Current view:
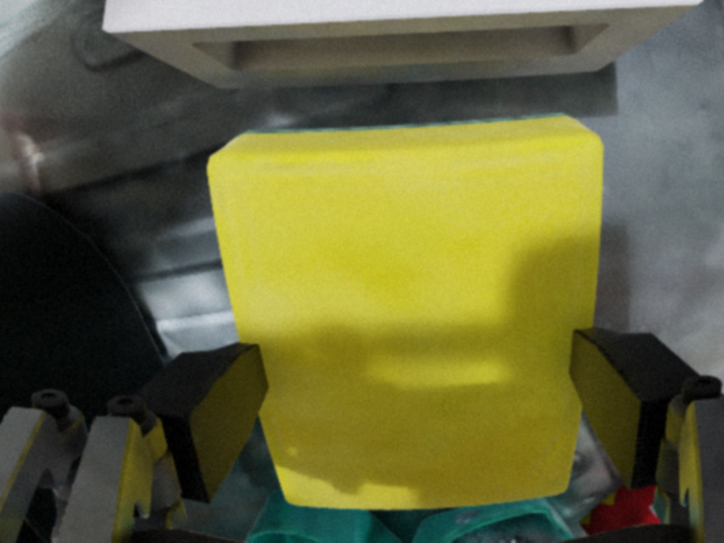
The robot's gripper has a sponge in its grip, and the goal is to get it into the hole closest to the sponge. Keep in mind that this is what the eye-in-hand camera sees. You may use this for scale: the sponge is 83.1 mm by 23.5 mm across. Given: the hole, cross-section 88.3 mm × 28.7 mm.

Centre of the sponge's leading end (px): [402, 135]
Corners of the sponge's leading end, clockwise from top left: [205, 154], [240, 128], [569, 110], [602, 132]
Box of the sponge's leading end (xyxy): [205, 110, 602, 154]
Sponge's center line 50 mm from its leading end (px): [415, 325]
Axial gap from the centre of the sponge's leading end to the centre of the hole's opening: 19 mm
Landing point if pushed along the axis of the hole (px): [399, 51]
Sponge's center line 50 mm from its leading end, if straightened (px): [412, 356]
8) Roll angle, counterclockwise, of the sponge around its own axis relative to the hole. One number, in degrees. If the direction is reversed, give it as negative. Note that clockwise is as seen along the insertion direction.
0.3
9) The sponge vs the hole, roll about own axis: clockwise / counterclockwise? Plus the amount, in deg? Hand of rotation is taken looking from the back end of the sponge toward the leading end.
Counterclockwise, 0.3 degrees
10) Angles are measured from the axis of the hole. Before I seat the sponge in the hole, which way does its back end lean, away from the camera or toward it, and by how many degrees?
Away from the camera, by 18.7 degrees.
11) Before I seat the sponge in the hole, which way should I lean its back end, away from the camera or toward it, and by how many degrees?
Toward the camera, by 18.7 degrees.
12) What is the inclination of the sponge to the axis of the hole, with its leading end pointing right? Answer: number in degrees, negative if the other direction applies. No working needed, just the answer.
-1.3
